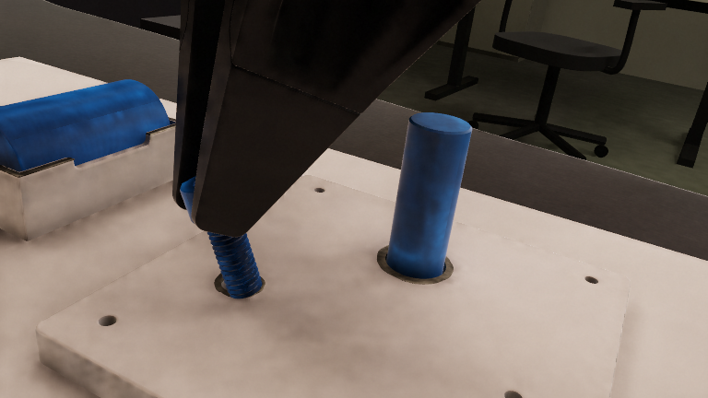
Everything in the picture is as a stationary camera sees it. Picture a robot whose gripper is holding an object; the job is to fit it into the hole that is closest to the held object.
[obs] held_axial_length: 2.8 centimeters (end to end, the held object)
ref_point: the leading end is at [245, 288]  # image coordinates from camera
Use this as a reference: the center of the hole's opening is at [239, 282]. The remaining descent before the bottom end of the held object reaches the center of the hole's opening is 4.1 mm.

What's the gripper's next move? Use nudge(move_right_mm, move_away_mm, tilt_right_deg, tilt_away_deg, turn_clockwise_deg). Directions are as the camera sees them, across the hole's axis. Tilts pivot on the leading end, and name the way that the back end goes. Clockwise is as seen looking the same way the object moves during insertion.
nudge(-1.5, 8.5, 18, -4, 0)
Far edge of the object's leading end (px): [246, 279]
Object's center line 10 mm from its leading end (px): [233, 251]
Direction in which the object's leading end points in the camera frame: [0.21, 0.89, 0.40]
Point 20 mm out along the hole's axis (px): [242, 211]
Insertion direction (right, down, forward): [-0.11, 0.90, 0.42]
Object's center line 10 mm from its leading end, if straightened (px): [247, 251]
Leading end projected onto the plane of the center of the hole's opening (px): [245, 303]
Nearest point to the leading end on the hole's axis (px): [240, 269]
